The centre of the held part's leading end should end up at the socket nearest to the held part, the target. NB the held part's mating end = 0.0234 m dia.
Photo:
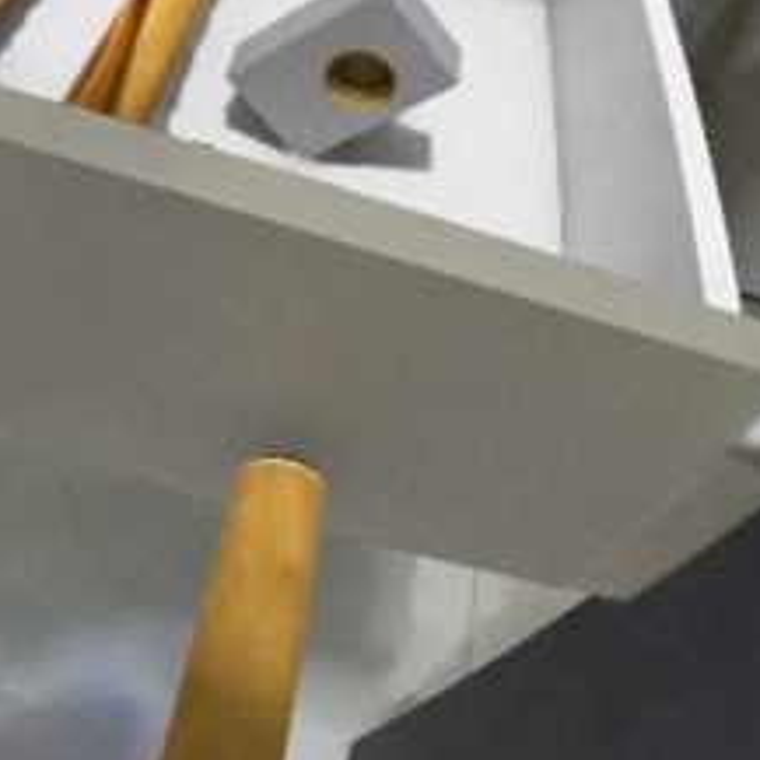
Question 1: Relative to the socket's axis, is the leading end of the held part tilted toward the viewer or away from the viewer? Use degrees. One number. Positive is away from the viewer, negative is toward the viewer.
5.7
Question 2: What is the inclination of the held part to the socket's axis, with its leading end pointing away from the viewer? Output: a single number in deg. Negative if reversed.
5.7
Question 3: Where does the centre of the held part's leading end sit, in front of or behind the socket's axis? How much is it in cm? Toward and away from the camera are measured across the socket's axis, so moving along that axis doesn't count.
Behind, 1.27 cm
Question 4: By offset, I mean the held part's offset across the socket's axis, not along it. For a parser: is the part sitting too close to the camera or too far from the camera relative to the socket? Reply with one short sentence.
It is too far from the camera.
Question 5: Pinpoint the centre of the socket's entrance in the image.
(359, 81)
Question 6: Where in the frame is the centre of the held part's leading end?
(283, 468)
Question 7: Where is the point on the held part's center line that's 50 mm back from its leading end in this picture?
(249, 641)
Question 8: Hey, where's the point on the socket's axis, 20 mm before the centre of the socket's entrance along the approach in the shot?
(353, 116)
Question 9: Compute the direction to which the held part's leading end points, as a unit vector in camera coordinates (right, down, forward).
[0.19, -0.63, 0.75]
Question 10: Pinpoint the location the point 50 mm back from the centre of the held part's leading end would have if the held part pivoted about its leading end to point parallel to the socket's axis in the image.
(243, 647)
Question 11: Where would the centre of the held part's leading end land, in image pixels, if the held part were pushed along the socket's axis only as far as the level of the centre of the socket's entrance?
(354, 109)
